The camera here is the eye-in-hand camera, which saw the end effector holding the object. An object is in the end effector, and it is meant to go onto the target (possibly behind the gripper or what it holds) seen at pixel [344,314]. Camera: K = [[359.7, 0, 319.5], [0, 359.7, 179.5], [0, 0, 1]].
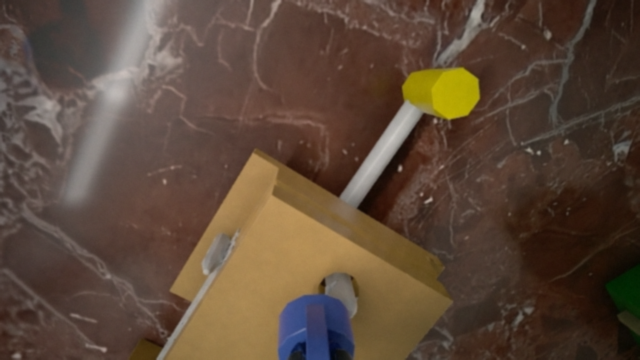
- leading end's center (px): (314, 318)
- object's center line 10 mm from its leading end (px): (316, 347)
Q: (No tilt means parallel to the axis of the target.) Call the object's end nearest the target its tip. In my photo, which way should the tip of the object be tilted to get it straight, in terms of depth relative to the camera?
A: Away from the camera
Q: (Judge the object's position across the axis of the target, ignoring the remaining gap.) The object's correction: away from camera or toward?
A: Away from the camera.
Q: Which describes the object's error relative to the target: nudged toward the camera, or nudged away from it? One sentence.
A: It's nudged toward the camera.
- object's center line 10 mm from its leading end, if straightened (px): (315, 341)
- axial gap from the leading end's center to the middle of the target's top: 2.3 mm
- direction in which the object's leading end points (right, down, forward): [-0.06, -0.47, 0.88]
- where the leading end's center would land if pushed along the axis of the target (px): (314, 313)
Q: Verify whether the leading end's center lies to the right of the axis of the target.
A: no
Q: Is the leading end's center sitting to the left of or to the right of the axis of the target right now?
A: left
